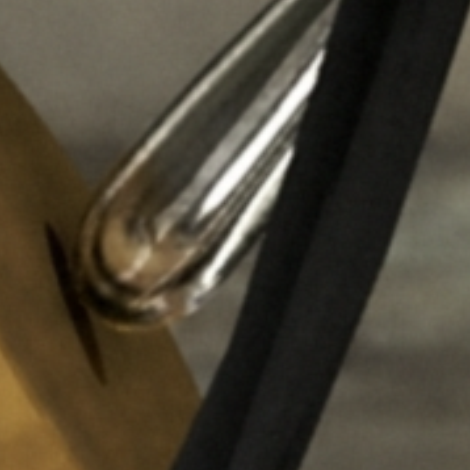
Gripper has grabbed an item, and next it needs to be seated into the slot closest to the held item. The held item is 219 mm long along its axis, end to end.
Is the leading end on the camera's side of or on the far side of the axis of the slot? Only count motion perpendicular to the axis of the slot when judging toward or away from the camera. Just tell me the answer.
camera's side

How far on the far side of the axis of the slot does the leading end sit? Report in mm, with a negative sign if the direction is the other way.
-3.1

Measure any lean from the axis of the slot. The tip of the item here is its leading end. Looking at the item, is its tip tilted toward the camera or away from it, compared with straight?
toward

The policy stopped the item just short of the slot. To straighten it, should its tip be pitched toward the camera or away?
Its tip should be pitched away from the camera.

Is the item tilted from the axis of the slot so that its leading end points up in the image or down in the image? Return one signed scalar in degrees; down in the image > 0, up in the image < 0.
20

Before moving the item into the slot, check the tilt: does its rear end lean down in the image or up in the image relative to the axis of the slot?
up

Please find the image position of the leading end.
(91,310)

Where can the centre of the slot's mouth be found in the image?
(75,303)

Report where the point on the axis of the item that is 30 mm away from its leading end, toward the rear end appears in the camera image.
(282,86)

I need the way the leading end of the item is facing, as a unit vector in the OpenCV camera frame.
[-0.65, 0.76, 0.05]

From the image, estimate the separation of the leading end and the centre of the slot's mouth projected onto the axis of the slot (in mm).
1.7 mm
